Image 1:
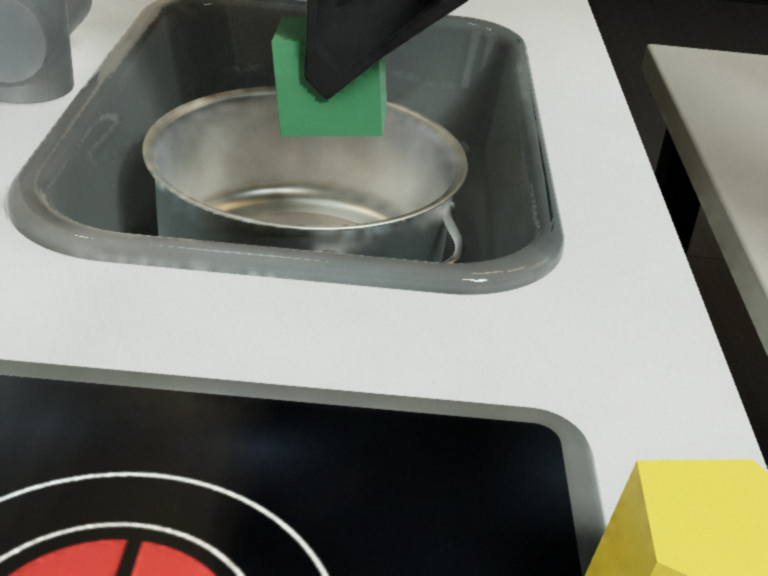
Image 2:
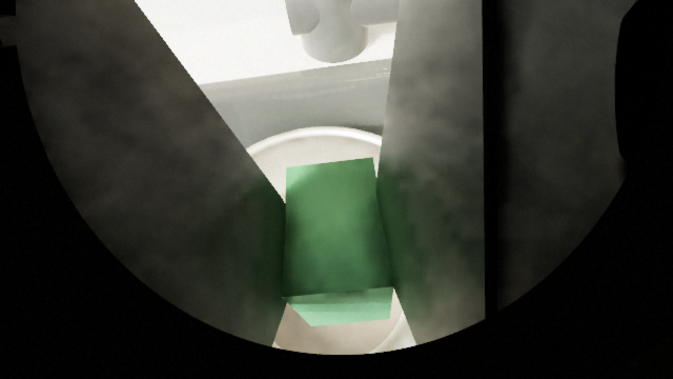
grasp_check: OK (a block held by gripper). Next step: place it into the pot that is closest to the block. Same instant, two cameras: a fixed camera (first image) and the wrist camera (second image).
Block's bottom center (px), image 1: [335, 121]
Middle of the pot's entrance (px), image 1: [307, 147]
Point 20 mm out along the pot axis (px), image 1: [310, 98]
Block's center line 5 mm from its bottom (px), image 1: [334, 109]
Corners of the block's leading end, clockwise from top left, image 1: [290, 107], [387, 107], [382, 136], [280, 136]
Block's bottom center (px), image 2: [345, 266]
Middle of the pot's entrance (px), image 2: [315, 250]
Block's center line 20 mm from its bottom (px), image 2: [339, 244]
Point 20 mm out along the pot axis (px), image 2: [307, 234]
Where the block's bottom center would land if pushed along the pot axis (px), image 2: [346, 270]
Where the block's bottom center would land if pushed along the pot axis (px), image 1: [334, 137]

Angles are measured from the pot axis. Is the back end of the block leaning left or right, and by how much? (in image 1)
Left, 7°

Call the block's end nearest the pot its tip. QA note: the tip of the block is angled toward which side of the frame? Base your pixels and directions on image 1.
Right

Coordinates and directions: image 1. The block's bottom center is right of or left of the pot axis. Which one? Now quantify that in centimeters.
0.98 cm right

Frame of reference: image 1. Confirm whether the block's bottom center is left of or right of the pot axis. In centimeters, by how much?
0.98 cm right

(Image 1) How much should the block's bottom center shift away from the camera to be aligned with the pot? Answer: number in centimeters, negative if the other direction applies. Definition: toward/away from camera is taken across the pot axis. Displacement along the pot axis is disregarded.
-1.05

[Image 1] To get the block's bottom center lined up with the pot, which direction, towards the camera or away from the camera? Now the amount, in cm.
1.05 cm towards

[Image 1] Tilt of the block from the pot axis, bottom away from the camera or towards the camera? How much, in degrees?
1 deg away

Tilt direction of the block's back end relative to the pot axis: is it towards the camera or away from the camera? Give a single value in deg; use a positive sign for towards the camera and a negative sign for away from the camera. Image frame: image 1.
1
